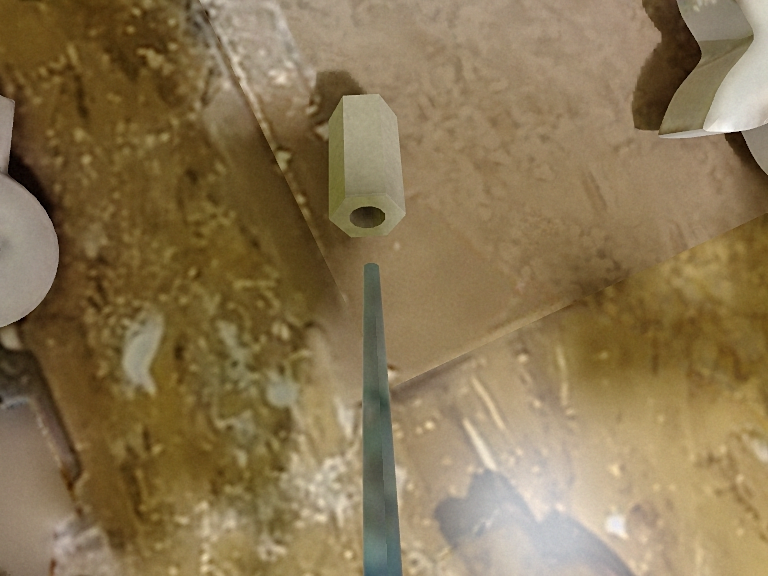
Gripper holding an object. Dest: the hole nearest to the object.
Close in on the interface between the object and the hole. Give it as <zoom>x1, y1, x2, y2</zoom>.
<zoom>260, 120, 540, 400</zoom>
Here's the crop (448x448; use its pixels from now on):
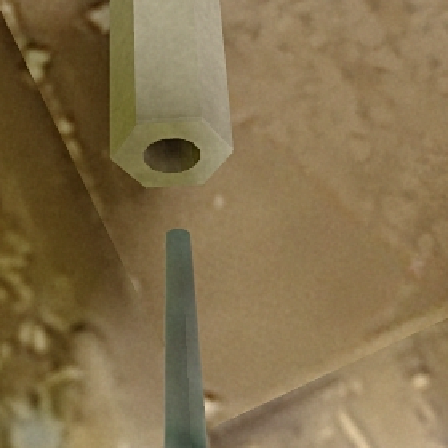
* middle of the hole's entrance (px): x=171, y=156
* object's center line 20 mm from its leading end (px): x=183, y=372
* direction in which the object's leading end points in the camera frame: [-0.05, -0.85, 0.52]
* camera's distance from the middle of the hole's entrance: 11.8 cm
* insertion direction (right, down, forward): [-0.05, -0.87, 0.49]
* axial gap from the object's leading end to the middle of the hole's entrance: 11.9 mm
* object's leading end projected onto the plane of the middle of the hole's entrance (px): x=174, y=164
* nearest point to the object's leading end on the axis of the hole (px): x=175, y=228
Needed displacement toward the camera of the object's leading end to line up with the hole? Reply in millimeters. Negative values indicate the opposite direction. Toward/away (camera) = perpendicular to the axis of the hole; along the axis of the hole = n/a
2.0
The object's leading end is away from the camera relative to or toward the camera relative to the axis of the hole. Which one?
away
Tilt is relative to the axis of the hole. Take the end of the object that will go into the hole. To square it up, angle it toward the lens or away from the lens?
Toward the lens
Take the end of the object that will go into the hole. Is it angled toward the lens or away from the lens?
Away from the lens
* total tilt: 2 deg
